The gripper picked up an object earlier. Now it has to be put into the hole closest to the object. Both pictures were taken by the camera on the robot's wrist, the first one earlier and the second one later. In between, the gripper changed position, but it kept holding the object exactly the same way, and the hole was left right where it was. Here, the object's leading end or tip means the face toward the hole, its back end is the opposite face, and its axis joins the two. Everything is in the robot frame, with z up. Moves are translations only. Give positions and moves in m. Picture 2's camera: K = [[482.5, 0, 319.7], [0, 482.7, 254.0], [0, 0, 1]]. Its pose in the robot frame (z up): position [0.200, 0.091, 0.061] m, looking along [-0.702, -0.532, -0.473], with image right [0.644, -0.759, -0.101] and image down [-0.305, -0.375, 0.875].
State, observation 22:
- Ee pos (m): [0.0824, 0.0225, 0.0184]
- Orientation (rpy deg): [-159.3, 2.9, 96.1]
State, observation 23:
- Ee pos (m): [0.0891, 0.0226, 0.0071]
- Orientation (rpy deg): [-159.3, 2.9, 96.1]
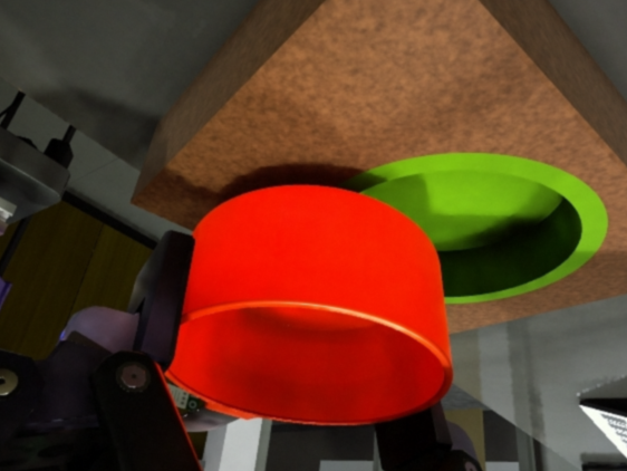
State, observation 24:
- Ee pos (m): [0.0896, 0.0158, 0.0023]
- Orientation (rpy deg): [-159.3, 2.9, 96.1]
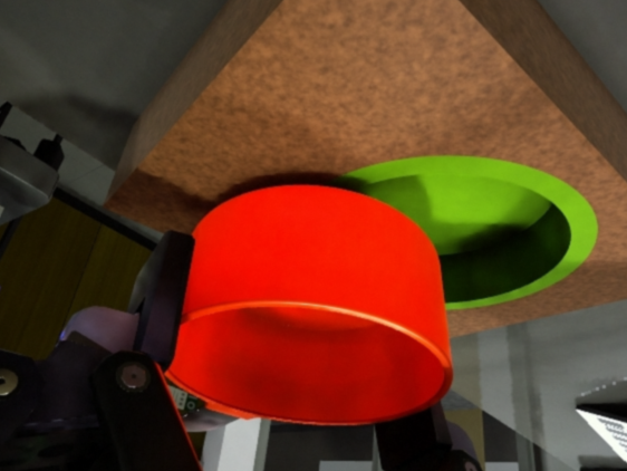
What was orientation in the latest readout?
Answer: [-159.3, 2.9, 96.1]
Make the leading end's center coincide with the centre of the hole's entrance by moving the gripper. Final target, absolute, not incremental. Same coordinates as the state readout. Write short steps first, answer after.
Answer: Now at [0.0896, 0.0158, 0.0023]
Move by [0.0192, -0.0279, -0.0101]
x: 0.0896 + 0.0192 = 0.1088
y: 0.0158 - 0.0279 = -0.0121
z: 0.0023 - 0.0101 = -0.0078
=> [0.1088, -0.0121, -0.0078]
